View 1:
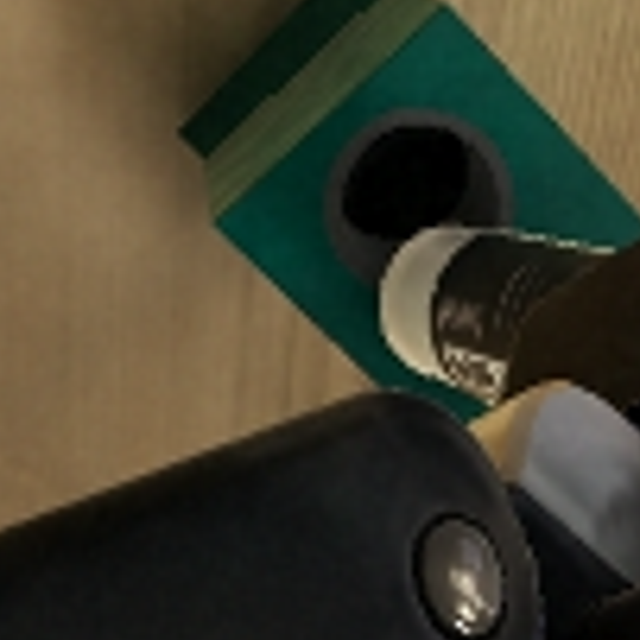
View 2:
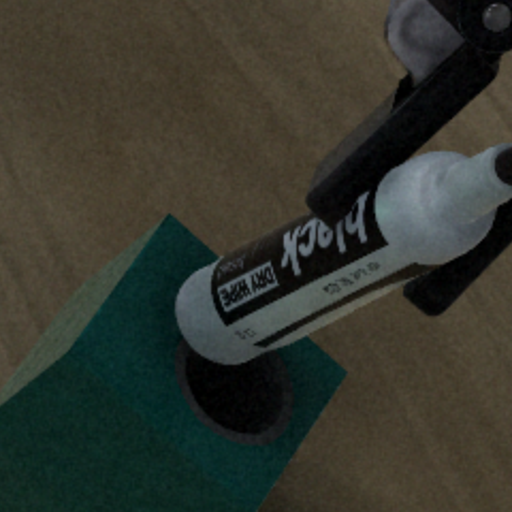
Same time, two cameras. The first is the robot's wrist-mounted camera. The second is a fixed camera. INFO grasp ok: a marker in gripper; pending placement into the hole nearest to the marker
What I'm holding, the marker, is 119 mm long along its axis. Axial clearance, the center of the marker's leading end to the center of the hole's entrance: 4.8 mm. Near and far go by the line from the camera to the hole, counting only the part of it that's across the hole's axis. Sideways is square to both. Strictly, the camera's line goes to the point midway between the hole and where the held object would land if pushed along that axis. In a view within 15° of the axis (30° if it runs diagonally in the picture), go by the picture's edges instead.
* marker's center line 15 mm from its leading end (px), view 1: (497, 312)
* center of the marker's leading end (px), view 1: (449, 298)

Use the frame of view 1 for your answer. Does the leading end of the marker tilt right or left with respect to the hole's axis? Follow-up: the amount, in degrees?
left, 10 deg

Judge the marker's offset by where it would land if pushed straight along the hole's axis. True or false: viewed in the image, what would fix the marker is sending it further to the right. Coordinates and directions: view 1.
False

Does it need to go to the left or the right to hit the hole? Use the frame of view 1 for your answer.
left
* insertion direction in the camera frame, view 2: [-0.44, 0.39, 0.81]
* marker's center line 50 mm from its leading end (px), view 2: (339, 255)
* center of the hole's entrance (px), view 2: (234, 383)
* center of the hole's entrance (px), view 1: (423, 201)
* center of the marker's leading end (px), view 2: (221, 316)
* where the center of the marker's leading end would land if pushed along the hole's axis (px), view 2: (208, 326)
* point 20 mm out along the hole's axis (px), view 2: (292, 340)
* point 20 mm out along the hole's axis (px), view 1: (456, 245)

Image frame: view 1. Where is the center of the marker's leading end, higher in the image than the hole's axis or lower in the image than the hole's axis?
lower

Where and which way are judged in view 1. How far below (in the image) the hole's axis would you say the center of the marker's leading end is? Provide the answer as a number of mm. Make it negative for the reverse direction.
11
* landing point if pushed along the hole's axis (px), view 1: (442, 287)

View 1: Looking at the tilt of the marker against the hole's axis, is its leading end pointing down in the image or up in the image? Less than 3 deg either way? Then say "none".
down

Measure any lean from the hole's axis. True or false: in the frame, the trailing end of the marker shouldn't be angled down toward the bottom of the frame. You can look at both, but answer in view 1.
False

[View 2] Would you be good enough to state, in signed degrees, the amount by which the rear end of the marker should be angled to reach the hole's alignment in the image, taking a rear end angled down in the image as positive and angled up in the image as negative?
-5°

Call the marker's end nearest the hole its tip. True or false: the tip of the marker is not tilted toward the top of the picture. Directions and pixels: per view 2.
False
